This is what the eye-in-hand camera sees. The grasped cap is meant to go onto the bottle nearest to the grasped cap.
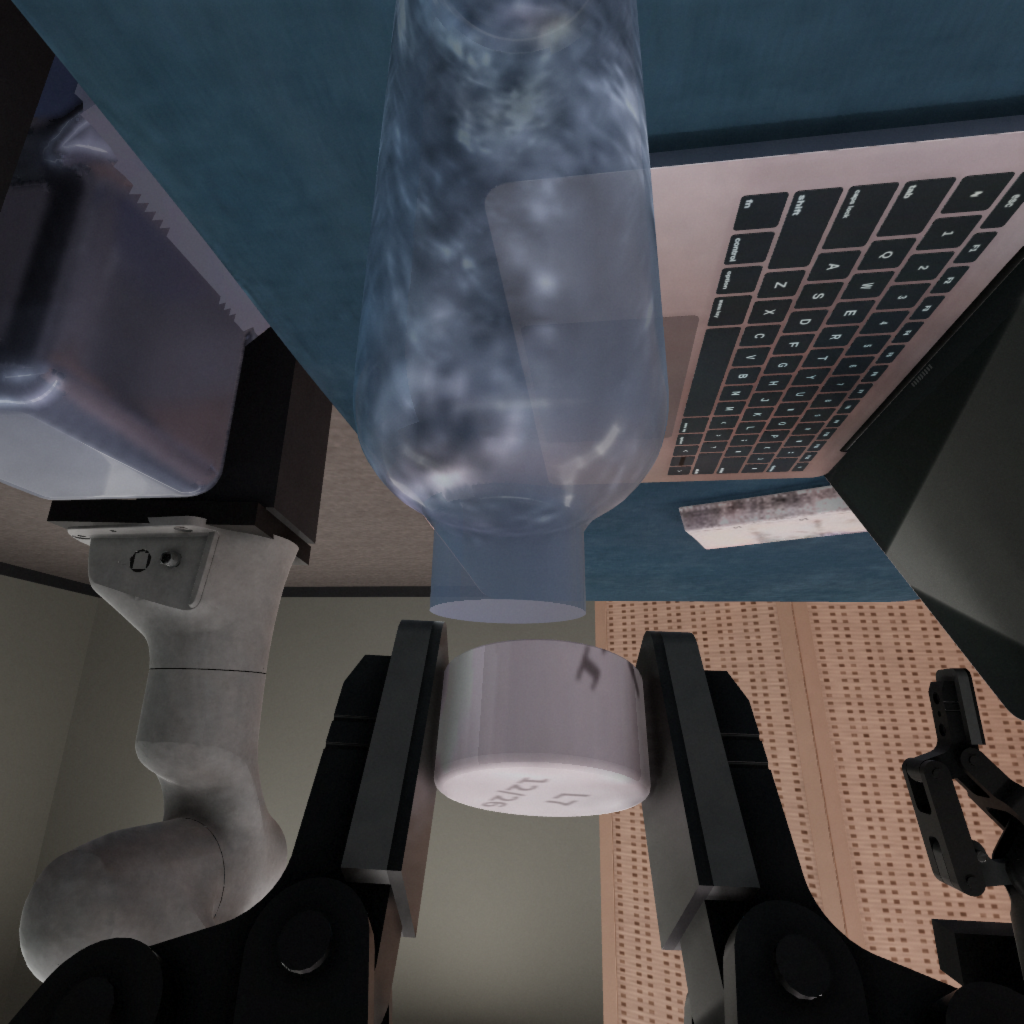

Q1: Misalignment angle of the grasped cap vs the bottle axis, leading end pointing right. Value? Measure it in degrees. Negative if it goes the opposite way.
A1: 1
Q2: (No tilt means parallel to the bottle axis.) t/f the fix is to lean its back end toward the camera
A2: false
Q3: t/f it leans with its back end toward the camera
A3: true
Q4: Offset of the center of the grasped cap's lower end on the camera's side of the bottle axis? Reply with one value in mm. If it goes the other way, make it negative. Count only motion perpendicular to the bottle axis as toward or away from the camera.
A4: -1.4
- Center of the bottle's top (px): (507, 612)
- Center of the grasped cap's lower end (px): (542, 681)
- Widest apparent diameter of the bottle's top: 156 px
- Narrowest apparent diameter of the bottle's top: 24 px
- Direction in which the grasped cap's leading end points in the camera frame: [0.05, -0.79, 0.61]
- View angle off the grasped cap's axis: 68 degrees
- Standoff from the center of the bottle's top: 10.9 mm
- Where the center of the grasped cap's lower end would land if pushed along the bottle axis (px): (542, 614)
